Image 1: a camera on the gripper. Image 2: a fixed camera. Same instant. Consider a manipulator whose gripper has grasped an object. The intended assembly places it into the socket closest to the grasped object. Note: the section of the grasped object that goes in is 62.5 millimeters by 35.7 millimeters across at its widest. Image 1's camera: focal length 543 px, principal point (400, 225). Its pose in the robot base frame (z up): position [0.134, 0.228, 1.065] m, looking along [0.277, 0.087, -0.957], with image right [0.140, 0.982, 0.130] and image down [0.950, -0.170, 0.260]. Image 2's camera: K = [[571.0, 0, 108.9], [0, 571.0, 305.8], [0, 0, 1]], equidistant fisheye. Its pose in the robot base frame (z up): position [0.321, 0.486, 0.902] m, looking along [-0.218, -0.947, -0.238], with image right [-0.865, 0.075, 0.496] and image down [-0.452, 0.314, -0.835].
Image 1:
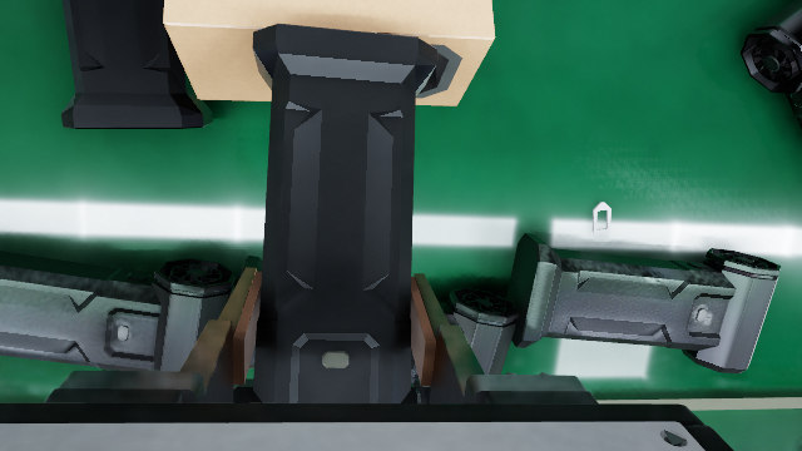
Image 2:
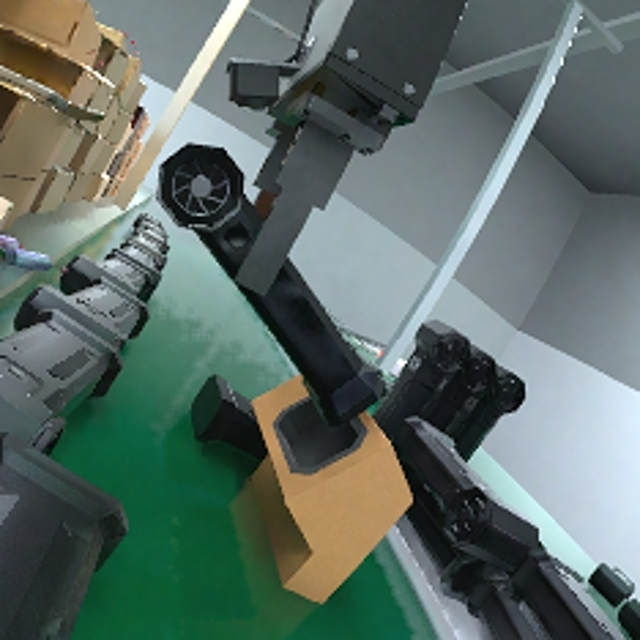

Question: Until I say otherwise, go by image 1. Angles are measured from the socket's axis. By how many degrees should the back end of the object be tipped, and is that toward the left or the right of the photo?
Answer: 4°, toward the right.
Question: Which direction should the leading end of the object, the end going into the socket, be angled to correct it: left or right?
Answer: left
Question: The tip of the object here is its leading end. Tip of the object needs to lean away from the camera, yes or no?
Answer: Yes
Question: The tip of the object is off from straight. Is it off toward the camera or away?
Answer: toward
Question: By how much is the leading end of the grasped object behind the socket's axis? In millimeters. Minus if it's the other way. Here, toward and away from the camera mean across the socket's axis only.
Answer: -24.3
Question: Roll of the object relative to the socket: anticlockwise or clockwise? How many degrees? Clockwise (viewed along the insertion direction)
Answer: 0°
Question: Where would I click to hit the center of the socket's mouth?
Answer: (365, 71)
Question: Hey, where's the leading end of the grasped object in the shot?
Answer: (345, 52)
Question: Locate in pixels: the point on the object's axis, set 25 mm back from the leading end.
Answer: (343, 119)
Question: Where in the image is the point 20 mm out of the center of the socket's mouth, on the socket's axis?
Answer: (366, 117)
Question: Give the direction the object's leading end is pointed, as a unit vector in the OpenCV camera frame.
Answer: [0.03, -0.99, 0.11]
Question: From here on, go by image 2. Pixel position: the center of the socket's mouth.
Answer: (316, 427)
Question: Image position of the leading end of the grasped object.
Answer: (346, 391)
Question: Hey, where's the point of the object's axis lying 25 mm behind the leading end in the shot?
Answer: (322, 356)
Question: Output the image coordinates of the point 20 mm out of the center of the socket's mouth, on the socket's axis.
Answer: (301, 398)
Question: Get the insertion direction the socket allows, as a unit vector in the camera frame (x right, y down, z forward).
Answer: [0.52, 0.84, 0.17]
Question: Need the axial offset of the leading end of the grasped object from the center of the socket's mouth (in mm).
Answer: 5.6
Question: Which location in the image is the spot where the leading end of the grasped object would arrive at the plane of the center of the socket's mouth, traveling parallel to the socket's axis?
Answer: (349, 399)
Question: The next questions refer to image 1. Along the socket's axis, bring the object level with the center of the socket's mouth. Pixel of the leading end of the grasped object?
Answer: (345, 38)
